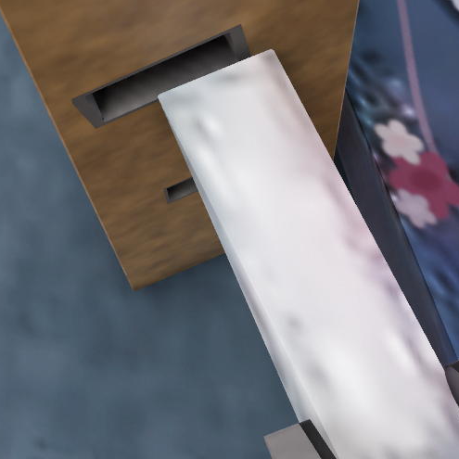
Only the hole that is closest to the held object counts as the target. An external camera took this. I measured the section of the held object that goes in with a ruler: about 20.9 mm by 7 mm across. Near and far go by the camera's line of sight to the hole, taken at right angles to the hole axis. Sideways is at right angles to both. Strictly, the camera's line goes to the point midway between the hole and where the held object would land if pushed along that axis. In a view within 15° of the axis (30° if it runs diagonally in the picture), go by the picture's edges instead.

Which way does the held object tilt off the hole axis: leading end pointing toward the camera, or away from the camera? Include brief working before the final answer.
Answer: If it were straight, the held object would be seen about 65° from end-on
It's seen about 73° from end-on
Its rear end leans 73 - 65 = 8° away from the camera, so its leading end points toward the camera
So: Toward
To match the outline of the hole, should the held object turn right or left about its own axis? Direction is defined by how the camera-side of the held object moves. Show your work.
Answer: Across its leading end, its midline runs from (155, 100) to (271, 55)
Matched to the hole, that would run from (155, 103) to (272, 53)
So it's rolled about 6° right
So: Left
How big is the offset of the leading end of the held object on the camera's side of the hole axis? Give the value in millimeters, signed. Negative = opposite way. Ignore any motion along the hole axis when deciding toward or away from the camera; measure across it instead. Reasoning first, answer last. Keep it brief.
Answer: Leading end at (213, 78), hole at (163, 79)
Gap along the axis ≈ 1.2 mm
Pushed straight in, it lands at (210, 72)
Its miss has a component of 15.1 px away from the camera
Scale that way ≈ 2.78 px/mm
Offset = 15.1 / 2.78 = 5.4 mm
So: -5.4
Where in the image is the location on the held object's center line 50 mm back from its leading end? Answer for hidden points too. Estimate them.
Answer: (359, 377)
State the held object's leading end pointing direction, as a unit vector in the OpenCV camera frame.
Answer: [-0.35, -0.89, 0.31]
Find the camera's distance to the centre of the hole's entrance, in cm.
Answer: 15.5 cm
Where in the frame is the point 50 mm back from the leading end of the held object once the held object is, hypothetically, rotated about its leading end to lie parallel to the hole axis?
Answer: (370, 369)
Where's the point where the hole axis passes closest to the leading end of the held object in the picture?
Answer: (167, 85)
